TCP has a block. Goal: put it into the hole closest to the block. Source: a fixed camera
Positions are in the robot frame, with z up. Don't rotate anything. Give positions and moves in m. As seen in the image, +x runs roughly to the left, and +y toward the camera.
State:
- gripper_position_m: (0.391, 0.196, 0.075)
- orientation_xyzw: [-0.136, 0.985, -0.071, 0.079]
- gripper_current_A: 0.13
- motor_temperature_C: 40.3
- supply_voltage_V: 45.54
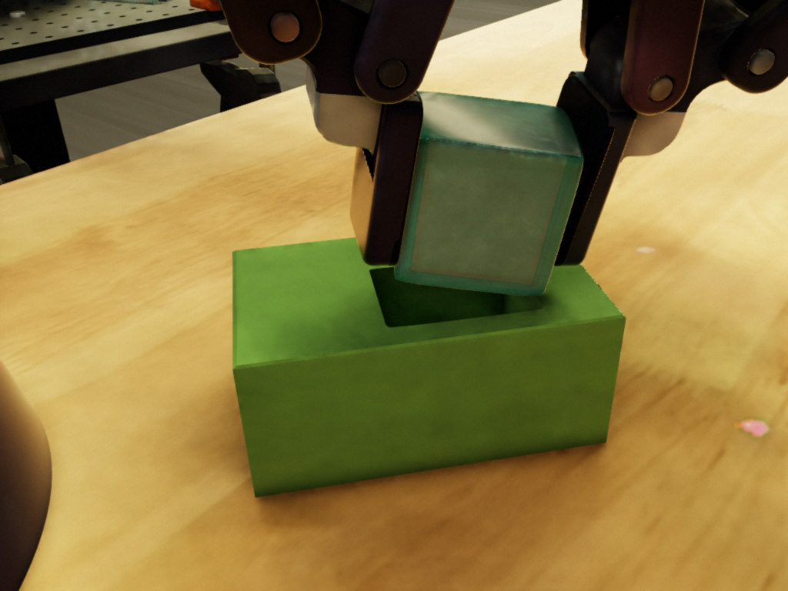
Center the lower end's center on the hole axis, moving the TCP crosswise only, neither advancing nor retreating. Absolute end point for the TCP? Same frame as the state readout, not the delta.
(0.394, 0.198, 0.075)
